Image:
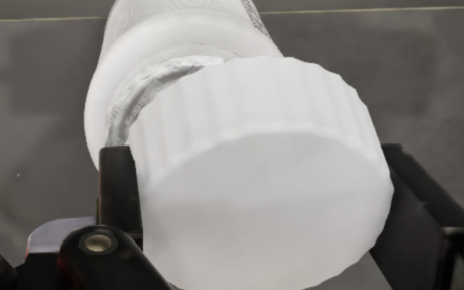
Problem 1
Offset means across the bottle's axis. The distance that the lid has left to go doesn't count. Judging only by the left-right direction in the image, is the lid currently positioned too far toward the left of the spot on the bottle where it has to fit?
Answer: No
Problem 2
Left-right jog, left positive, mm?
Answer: 10.2 mm
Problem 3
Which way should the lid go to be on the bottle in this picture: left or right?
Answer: left
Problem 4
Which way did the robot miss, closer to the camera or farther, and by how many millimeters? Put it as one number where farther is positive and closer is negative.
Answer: -0.6 mm
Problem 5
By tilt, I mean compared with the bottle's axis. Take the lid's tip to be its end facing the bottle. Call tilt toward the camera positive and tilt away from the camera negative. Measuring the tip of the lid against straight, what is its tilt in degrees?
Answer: +23°
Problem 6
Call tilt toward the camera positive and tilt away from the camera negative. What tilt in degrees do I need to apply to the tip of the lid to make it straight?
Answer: -23°
